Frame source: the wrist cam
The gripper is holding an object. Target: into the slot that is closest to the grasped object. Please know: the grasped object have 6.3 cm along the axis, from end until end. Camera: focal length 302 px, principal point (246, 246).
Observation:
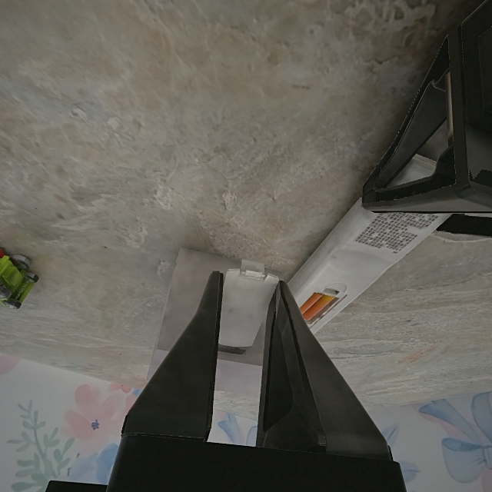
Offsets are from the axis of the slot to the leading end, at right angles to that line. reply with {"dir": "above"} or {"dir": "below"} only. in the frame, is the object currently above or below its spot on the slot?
{"dir": "below"}

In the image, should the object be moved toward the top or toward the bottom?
Top

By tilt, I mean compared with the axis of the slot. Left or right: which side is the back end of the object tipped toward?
Left

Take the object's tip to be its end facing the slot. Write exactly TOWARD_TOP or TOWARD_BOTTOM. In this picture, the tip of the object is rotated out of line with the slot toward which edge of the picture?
TOWARD_BOTTOM
